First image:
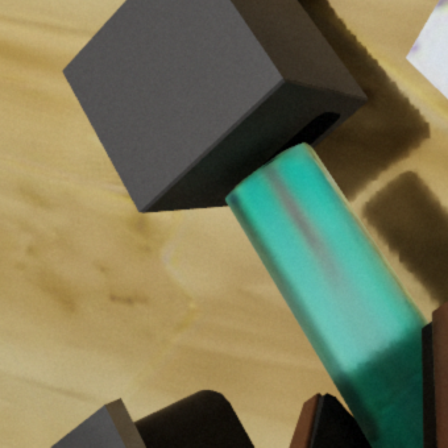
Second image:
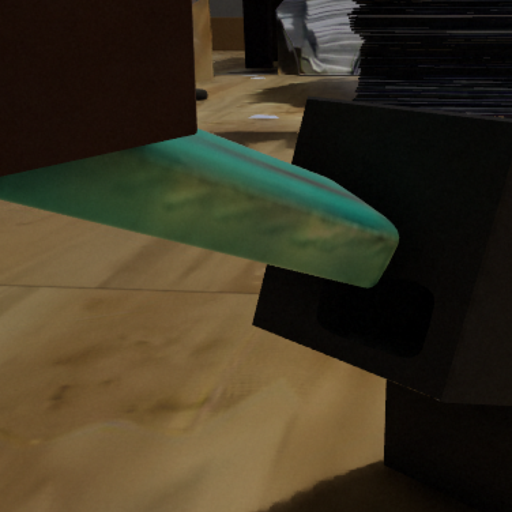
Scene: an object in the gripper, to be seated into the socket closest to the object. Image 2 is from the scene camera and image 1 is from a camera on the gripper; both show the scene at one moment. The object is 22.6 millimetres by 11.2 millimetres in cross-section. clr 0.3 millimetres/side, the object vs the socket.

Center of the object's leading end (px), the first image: (266, 168)
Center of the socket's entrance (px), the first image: (299, 142)
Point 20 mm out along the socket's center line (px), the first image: (344, 210)
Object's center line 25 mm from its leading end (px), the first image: (324, 260)
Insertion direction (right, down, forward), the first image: [-0.54, -0.78, 0.32]
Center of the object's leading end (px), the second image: (348, 232)
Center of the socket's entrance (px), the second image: (371, 308)
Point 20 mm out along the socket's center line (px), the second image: (281, 292)
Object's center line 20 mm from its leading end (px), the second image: (256, 203)
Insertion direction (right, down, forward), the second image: [0.67, 0.03, 0.74]
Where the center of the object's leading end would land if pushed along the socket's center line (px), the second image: (361, 235)
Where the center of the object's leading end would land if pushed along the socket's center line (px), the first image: (259, 157)
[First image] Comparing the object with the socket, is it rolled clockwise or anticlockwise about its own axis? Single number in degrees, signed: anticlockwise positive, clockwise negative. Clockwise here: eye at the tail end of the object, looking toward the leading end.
-17
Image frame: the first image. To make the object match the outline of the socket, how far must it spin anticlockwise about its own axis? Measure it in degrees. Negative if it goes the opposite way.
17
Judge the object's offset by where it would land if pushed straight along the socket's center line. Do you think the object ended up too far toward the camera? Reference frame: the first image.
Yes
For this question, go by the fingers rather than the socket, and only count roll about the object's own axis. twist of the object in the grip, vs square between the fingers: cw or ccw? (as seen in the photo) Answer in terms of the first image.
cw
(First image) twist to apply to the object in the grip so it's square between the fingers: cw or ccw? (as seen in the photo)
ccw
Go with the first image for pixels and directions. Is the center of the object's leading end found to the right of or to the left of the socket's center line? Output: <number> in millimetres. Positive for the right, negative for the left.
-9.9
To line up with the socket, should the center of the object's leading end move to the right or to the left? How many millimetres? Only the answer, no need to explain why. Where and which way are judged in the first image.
9.9 mm right
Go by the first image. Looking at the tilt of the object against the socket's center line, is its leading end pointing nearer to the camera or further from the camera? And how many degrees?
1° further
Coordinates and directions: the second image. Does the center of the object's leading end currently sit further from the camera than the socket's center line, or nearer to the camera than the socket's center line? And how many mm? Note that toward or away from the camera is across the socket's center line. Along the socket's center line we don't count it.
5.6 mm further
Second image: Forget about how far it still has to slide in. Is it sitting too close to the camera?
No
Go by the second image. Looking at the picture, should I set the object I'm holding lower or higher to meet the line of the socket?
lower
